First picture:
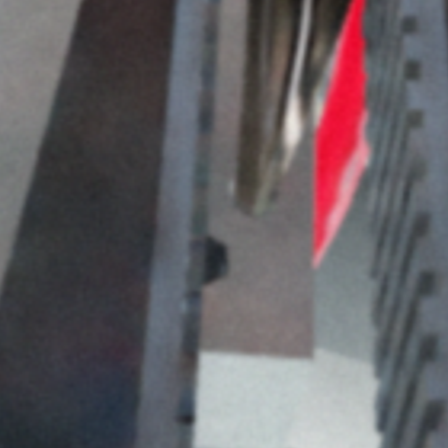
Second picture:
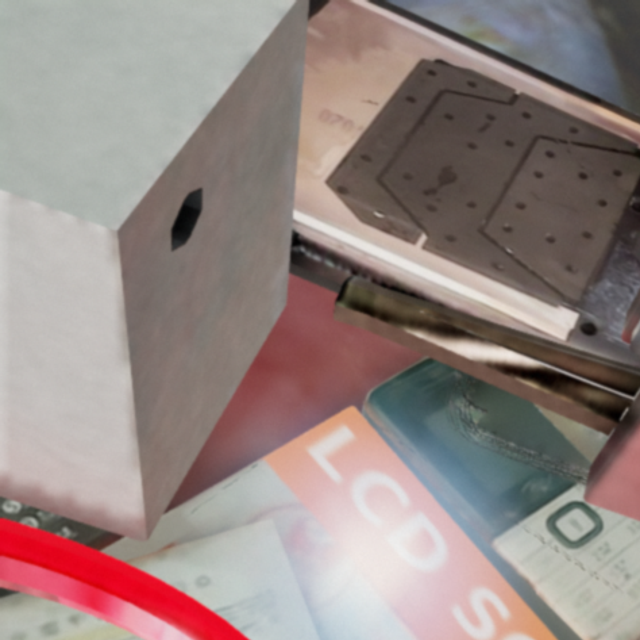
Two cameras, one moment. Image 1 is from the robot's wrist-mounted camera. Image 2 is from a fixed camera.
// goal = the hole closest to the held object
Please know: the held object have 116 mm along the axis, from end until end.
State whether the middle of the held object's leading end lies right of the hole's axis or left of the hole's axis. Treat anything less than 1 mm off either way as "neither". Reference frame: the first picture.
Right
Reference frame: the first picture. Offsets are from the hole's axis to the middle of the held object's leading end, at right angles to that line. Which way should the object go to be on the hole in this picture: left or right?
left
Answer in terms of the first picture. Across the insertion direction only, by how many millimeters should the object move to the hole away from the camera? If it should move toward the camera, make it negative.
+1.7 mm
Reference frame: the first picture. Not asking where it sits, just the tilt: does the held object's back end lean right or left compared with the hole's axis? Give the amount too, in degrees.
Left, 1 degree
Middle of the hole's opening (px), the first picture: (196,259)
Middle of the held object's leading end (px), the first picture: (253,197)
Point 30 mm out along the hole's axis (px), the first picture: (218,125)
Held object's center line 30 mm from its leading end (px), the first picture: (283,33)
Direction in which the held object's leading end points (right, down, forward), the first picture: [-0.10, 0.66, 0.75]
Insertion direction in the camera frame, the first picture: [-0.12, 0.65, 0.75]
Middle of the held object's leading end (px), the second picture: (340,296)
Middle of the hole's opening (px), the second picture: (187,219)
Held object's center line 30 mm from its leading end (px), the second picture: (592,384)
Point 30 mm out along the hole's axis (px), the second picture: (438,310)
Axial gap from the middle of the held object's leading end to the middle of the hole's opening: 19.8 mm
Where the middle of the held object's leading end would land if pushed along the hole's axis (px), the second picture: (166,233)
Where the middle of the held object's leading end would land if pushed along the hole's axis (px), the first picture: (235,279)
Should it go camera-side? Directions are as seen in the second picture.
No.
